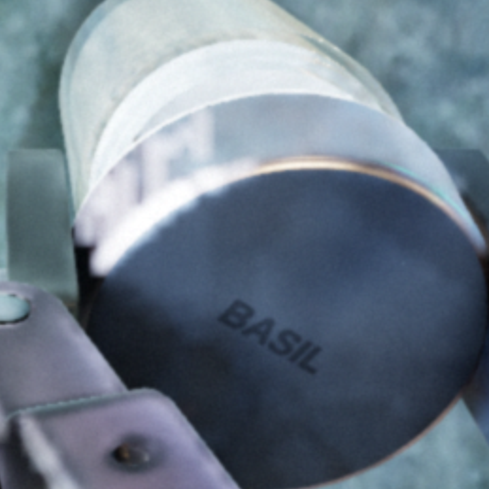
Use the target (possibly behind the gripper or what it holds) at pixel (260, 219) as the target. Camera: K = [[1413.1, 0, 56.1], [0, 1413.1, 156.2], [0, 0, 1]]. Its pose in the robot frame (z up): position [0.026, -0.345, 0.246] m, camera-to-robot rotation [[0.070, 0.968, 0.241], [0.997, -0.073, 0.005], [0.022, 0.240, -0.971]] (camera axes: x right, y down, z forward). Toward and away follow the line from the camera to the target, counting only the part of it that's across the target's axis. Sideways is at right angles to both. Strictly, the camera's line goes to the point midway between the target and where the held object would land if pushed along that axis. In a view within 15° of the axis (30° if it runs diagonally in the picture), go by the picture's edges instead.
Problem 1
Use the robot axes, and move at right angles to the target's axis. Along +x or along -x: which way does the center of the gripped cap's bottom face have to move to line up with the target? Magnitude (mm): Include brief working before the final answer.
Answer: Move right ≈ 2.3 mm, along [-0.43, 0.90, 0.00]
Move farther from the camera ≈ 0.4 mm, along [0.90, 0.43, 0.00]
x: 2.3 × -0.43 + 0.4 × 0.9 = -0.6 mm
Answer: 0.6 mm -x
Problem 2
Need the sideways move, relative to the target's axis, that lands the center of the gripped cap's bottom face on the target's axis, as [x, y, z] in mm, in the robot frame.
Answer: [-0.6, 2.3, 0.0]
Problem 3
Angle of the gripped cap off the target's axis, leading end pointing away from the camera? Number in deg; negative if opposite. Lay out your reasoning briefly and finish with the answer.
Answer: Leading end at [261, 263]
10 mm back along its center line: [282, 318]
If it were straight, that would be at [277, 293]
The difference has a component of 26.1 px farther from the camera
At about 8.98 px/mm, that's 26.1 / 8.98 = 2.9 mm
Its tail end leans asin(2.9 / 10) = 17° that way, so its leading end points closer to the camera
Answer: -17
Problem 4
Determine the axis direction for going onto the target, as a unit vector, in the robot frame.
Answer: [0.00, 0.00, -1.00]
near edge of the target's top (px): [182, 76]
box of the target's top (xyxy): [95, 58, 423, 372]
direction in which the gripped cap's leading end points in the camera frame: [-0.09, -0.51, 0.85]
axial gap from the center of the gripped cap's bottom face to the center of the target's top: 14.6 mm
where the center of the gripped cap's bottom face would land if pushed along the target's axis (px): [242, 225]
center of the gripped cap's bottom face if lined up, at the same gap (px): [282, 256]
